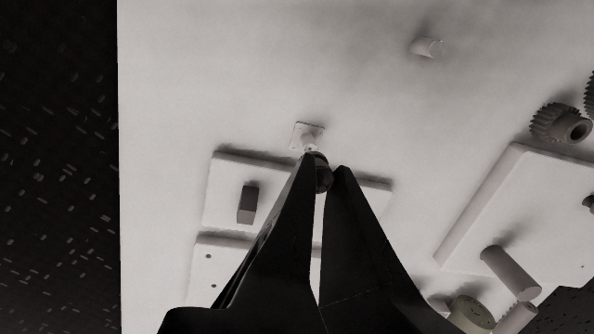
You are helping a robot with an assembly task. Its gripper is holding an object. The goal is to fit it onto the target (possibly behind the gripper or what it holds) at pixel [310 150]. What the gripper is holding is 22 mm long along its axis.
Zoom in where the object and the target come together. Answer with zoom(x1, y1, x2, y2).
zoom(260, 120, 370, 230)
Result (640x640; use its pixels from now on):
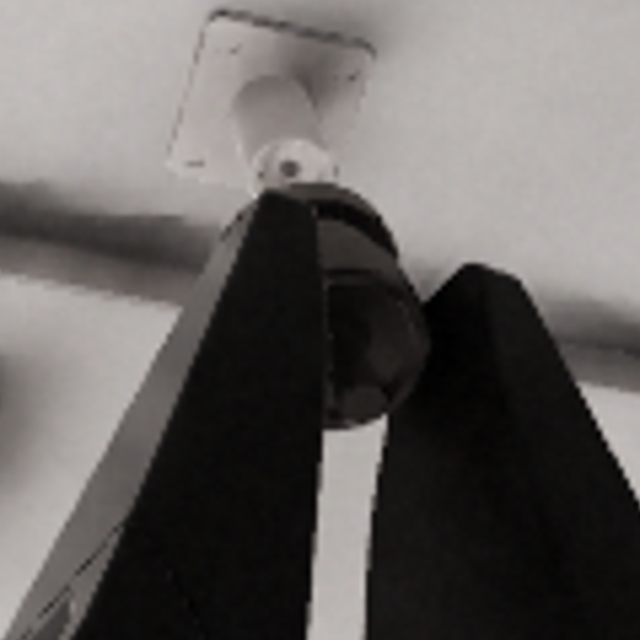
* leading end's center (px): (303, 263)
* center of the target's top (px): (292, 178)
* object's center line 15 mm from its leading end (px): (342, 353)
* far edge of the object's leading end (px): (328, 338)
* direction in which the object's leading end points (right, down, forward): [-0.14, -0.44, 0.89]
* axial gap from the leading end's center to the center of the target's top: 21.2 mm
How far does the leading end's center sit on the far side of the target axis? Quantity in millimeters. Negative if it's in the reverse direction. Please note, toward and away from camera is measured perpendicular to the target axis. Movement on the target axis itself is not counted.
-3.2
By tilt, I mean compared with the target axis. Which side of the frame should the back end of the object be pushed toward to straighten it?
Left
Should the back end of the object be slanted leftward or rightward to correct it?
It should be slanted leftward.
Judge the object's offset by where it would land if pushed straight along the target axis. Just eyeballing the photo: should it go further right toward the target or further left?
It should go further right.
